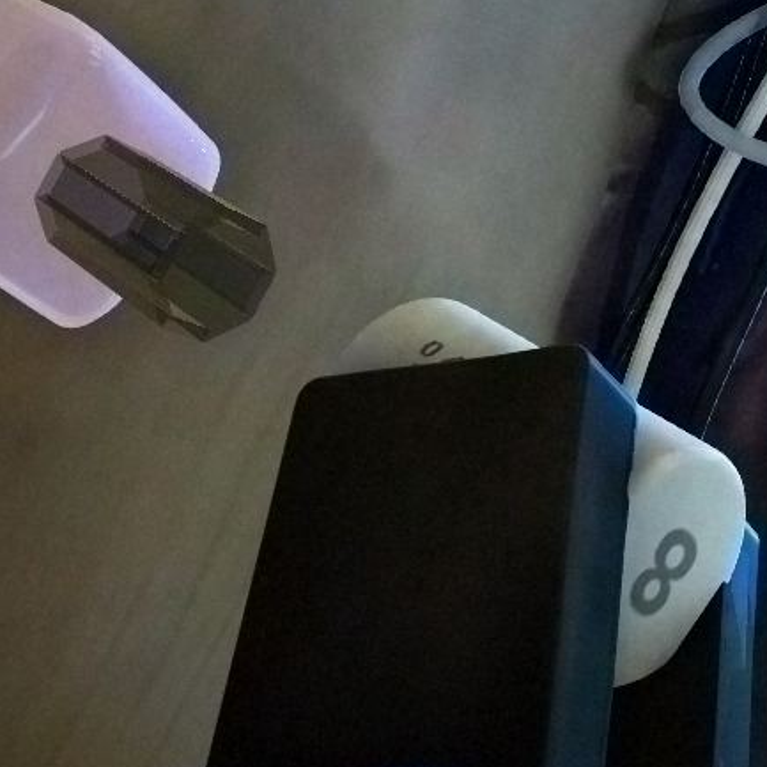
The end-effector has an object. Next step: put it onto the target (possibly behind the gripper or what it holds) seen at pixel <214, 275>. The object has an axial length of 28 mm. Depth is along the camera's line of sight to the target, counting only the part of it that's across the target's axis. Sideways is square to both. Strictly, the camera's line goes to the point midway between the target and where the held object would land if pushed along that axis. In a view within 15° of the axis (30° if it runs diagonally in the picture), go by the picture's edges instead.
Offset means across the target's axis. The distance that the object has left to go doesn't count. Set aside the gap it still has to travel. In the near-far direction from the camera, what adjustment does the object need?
Move it farther from the camera.
